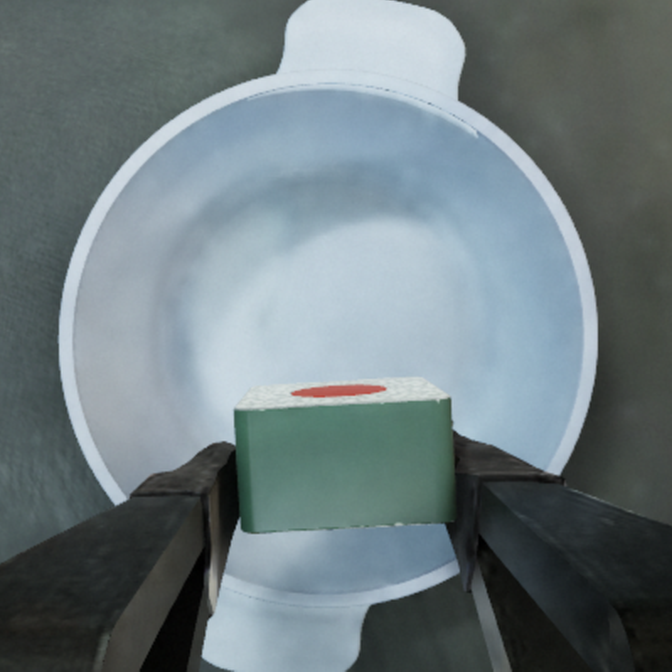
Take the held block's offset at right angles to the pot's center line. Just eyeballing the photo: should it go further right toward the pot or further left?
It should go further left.
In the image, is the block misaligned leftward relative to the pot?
No
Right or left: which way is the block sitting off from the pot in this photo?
right
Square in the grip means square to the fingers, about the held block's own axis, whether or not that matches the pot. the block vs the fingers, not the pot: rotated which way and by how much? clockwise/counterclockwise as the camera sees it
counterclockwise, 2°
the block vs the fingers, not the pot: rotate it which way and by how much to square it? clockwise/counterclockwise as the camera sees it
clockwise, 2°
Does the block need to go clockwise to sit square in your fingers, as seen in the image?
Yes
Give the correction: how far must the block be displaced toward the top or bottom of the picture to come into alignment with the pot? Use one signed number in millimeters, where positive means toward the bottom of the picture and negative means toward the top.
-18.5 mm
